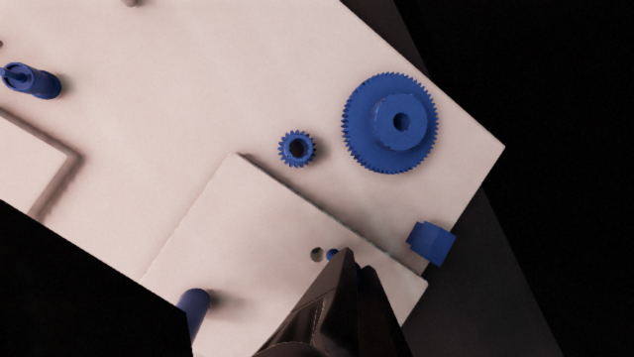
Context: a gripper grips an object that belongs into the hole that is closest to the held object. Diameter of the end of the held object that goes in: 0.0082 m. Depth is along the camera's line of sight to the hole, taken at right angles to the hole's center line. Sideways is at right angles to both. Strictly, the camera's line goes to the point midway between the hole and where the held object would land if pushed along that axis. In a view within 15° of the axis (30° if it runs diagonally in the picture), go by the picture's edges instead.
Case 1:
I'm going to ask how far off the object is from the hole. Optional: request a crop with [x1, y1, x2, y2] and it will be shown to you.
[270, 190, 370, 290]
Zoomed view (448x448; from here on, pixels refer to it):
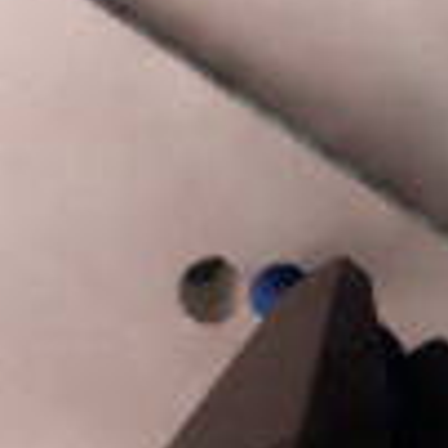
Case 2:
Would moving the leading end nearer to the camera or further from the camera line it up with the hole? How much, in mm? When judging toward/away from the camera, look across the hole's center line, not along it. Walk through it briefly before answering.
Leading end at [278, 291], hole at [212, 291]
Gap along the axis ≈ 1.5 mm
Pushed straight in, it lands at [275, 286]
Its miss has a component of 28.3 px further from the camera
Scale that way ≈ 7.13 px/mm
Offset = 28.3 / 7.13 = 4.0 mm
Answer: 4.0 mm nearer
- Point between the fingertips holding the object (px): [359, 316]
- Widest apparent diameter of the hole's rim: 69 px
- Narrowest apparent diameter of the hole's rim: 64 px
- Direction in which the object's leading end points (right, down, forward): [-0.23, -0.04, 0.97]
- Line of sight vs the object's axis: 25°
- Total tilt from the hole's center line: 5°
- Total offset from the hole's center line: 8.6 mm
